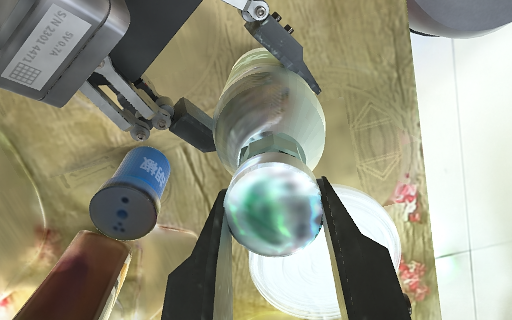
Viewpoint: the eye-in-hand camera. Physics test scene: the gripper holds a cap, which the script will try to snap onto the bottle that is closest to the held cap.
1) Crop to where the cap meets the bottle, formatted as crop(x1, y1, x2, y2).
crop(200, 100, 370, 270)
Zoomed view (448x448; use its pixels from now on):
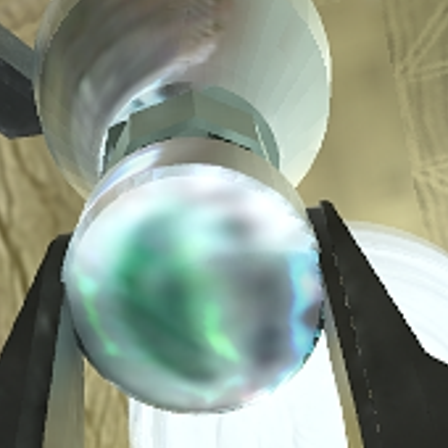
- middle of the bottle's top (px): [193, 201]
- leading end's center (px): [195, 252]
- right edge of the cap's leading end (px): [317, 240]
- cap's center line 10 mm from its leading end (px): [195, 283]
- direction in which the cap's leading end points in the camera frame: [0.05, -0.26, 0.96]
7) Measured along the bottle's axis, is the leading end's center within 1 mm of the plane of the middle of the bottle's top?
no
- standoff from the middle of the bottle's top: 16.0 mm
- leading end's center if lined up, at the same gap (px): [199, 256]
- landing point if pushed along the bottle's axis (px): [189, 198]
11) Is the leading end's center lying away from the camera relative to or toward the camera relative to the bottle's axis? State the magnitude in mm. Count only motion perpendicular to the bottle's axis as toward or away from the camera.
toward, 0.5 mm
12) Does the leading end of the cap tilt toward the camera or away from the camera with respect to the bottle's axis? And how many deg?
away, 8°
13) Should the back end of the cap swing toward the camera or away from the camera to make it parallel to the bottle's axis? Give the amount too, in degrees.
away, 8°
